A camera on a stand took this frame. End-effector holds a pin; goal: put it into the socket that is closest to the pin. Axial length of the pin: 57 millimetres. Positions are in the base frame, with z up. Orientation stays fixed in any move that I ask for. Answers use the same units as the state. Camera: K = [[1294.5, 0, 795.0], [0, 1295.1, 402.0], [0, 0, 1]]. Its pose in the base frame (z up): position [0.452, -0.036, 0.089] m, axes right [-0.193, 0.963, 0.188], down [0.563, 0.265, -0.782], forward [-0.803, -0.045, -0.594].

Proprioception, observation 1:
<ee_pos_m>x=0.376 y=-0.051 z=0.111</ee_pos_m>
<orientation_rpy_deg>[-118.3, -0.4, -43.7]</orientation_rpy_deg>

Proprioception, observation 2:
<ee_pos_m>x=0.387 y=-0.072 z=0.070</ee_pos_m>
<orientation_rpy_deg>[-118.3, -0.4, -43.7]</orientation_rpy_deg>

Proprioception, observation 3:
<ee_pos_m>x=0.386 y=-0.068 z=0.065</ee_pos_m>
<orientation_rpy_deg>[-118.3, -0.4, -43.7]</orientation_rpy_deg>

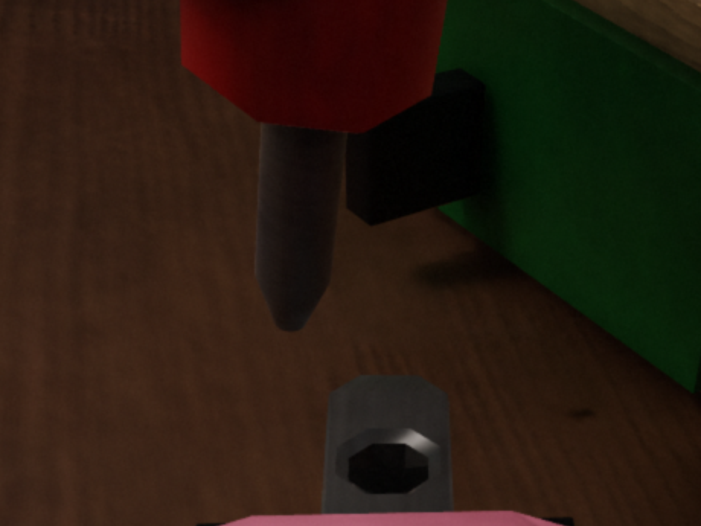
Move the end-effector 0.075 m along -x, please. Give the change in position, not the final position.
x=-0.075 y=0.000 z=0.000
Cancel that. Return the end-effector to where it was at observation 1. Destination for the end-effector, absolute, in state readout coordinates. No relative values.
x=0.376 y=-0.051 z=0.111
